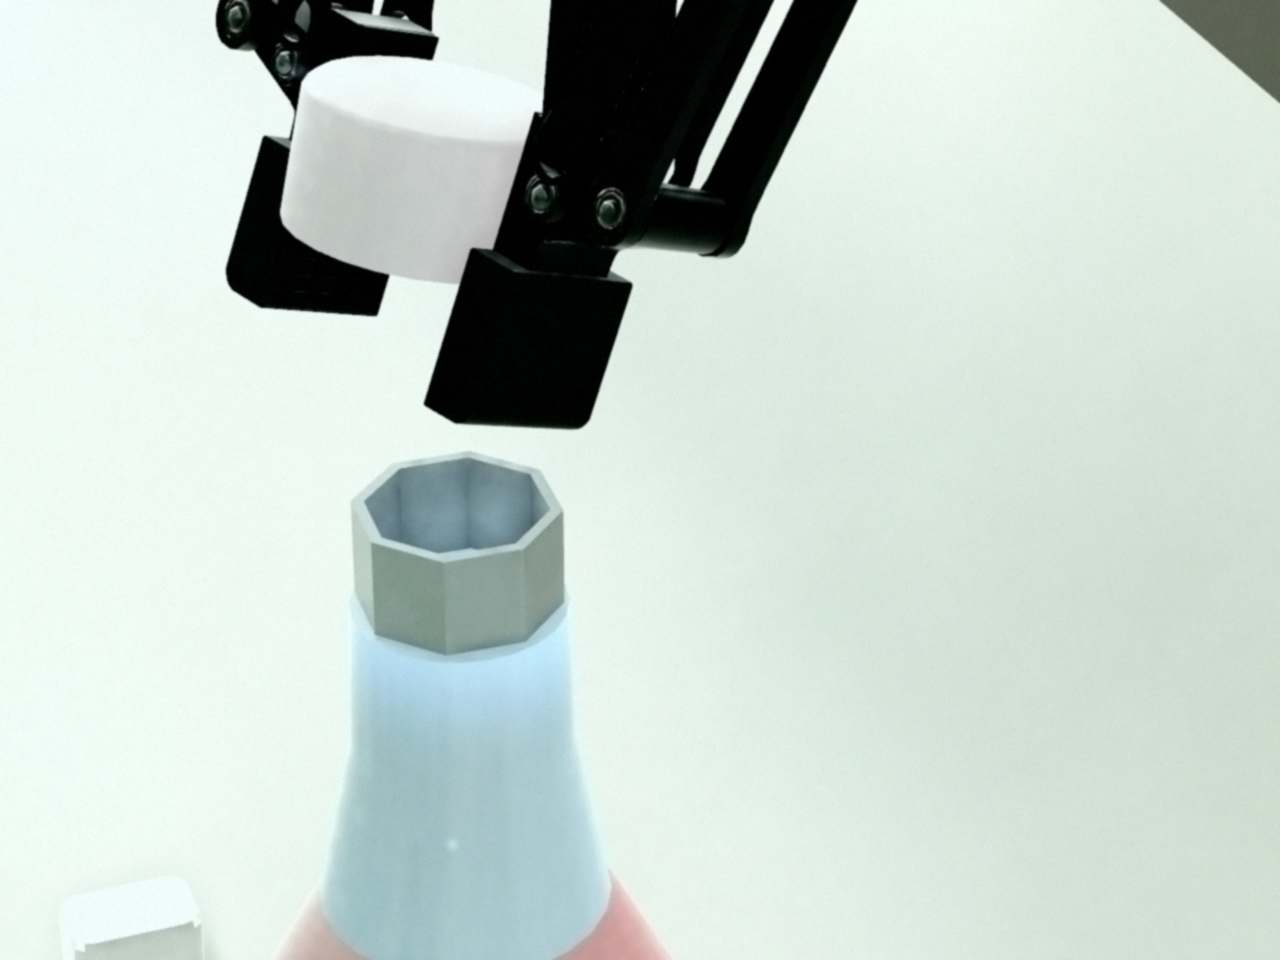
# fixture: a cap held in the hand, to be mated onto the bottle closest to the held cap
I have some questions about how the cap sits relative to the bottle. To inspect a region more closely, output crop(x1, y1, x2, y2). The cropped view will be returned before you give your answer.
crop(50, 0, 770, 720)
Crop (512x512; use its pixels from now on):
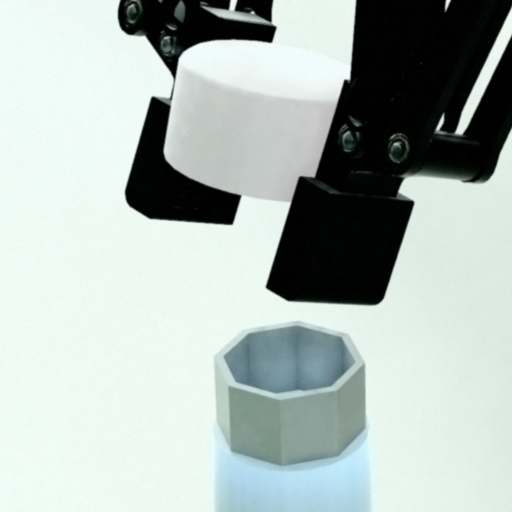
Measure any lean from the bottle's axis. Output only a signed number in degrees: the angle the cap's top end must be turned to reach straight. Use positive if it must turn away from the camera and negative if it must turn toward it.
-8.9
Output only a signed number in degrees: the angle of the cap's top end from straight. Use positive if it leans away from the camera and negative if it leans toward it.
8.9
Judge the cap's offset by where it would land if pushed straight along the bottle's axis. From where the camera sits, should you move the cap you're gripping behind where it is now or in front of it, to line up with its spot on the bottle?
Behind
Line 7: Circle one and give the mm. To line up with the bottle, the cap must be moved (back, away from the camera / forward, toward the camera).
Back, away from the camera, 3.7 mm
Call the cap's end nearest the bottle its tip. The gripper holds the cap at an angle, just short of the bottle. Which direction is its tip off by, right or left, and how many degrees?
Left, 11.2 degrees
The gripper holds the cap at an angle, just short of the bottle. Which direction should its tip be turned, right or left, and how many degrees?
Right, 11.2 degrees
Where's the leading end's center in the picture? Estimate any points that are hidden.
[259, 167]
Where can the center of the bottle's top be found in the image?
[289, 359]
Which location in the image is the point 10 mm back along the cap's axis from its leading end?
[270, 106]
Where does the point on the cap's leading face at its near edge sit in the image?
[263, 199]
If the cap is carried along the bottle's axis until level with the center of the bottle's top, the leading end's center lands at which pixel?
[266, 372]
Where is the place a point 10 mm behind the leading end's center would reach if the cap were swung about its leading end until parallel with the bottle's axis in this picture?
[257, 108]
